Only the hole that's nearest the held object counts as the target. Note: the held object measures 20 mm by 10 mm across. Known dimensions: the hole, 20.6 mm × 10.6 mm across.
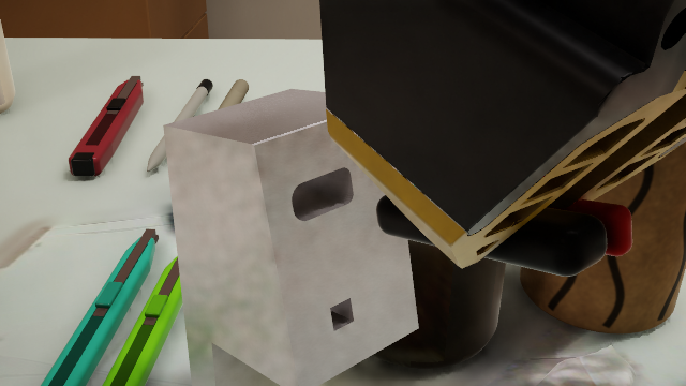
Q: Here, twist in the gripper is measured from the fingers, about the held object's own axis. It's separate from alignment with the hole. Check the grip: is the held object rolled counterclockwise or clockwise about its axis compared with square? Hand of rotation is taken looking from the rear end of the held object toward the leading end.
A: counterclockwise

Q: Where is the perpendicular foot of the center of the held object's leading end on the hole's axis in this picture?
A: (403,216)

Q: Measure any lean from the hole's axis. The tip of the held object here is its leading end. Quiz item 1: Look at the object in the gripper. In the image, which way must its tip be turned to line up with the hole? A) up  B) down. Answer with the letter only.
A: A

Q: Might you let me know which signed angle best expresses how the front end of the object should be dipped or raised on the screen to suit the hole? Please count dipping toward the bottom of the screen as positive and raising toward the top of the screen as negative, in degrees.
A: -3°

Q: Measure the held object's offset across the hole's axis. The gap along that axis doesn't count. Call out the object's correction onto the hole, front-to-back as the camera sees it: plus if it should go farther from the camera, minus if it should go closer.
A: +2 mm

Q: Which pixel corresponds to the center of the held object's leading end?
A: (401,204)

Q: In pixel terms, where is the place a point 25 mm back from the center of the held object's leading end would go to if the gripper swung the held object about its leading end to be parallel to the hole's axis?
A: (481,224)

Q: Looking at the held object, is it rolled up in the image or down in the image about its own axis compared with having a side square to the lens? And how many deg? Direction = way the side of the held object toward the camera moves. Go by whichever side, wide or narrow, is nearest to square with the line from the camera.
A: 24° down

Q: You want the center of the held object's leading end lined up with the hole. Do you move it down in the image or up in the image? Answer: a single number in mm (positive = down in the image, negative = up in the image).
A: 3

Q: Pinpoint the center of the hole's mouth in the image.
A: (323,194)

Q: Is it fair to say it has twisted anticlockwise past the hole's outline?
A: No

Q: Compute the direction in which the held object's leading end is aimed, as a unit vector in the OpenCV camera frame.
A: [-0.64, -0.12, 0.76]

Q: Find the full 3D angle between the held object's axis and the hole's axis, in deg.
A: 3
